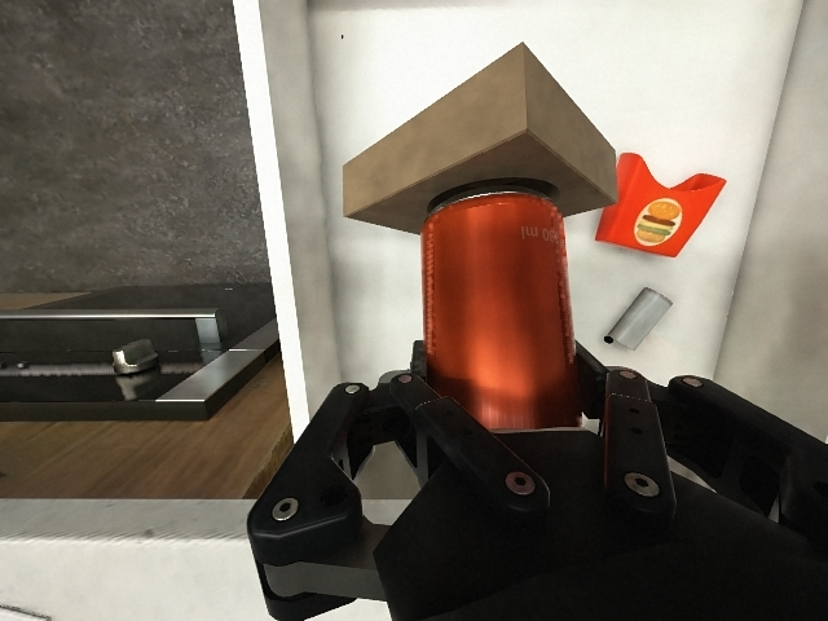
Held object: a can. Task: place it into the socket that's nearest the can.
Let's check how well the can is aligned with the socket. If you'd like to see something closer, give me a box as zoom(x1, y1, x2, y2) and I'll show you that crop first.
zoom(330, 40, 740, 450)
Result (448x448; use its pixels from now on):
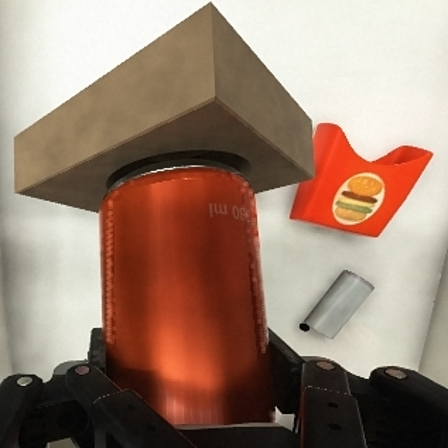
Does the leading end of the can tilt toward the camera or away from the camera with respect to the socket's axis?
Away
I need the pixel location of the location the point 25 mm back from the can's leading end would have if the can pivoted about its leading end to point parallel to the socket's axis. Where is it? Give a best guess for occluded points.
(174, 243)
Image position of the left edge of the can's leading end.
(111, 195)
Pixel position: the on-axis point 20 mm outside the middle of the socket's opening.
(177, 222)
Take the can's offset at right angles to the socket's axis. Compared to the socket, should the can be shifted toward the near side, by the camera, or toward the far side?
Toward the far side, 12 mm.
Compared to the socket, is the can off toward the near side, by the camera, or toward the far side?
Toward the near side, 12 mm.
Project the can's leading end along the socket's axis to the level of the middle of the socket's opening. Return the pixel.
(171, 172)
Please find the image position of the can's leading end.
(171, 187)
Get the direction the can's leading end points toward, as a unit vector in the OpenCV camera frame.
[-0.03, -0.99, 0.14]
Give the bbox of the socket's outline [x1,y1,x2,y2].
[105, 150, 251, 202]
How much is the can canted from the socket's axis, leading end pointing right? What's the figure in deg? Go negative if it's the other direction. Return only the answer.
-1
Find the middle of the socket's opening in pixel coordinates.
(175, 181)
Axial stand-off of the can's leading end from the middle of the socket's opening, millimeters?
7 mm
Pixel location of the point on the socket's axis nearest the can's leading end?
(176, 195)
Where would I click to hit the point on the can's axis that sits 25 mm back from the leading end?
(175, 242)
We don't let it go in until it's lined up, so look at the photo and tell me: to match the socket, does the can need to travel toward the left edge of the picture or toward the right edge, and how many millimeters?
Toward the right edge, 2 mm
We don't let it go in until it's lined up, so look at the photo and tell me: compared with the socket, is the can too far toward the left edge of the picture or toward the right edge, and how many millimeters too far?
Toward the left edge, 2 mm
